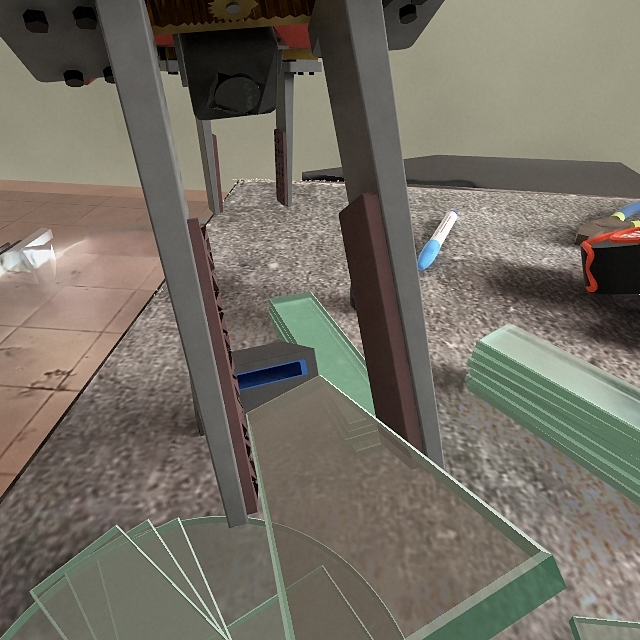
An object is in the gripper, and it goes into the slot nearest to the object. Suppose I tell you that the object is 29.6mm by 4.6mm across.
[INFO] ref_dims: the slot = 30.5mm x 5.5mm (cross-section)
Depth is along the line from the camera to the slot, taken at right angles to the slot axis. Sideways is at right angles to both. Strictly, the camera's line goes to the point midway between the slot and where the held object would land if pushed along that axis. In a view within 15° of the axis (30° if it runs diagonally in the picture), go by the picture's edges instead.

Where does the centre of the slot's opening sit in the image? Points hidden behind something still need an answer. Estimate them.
(264, 376)
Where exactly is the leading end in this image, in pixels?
(286, 399)
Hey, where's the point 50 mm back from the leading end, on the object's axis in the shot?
(311, 440)
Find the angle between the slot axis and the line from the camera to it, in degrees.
16°
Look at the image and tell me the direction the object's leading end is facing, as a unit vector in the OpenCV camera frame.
[-0.20, -0.04, 0.98]
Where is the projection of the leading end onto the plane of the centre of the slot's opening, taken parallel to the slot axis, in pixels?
(270, 389)
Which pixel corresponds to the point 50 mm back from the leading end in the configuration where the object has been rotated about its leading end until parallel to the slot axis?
(343, 433)
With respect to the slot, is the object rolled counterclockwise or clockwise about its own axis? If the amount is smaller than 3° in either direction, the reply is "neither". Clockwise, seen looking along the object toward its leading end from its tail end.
counterclockwise
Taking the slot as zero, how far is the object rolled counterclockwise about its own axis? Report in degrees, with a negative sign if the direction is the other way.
16
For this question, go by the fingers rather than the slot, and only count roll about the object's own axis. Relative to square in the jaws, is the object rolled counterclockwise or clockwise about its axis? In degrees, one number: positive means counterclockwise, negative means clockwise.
15
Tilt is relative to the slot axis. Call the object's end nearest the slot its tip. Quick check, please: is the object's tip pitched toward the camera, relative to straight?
No
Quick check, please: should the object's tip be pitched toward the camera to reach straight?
Yes
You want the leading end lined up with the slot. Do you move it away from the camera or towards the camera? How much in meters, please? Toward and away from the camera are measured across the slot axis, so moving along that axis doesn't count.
towards, 0.0050 m
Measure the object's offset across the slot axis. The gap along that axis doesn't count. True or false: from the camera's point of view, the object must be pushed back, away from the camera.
False
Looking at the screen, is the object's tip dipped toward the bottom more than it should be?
No
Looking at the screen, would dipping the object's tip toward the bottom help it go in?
Yes
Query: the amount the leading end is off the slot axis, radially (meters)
0.0060 m
